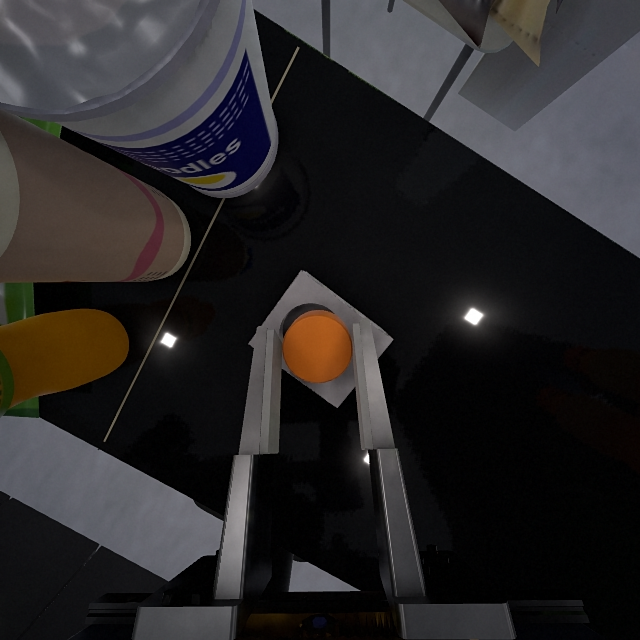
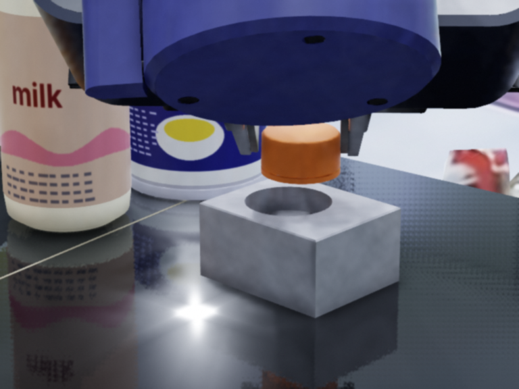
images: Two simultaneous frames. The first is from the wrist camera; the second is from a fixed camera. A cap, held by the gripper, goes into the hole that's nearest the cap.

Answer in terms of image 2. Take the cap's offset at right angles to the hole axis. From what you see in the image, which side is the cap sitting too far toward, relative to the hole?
The right
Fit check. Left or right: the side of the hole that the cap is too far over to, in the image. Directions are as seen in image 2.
Right
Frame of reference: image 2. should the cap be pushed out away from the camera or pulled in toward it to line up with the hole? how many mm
pushed out away from the camera, 0.9 mm
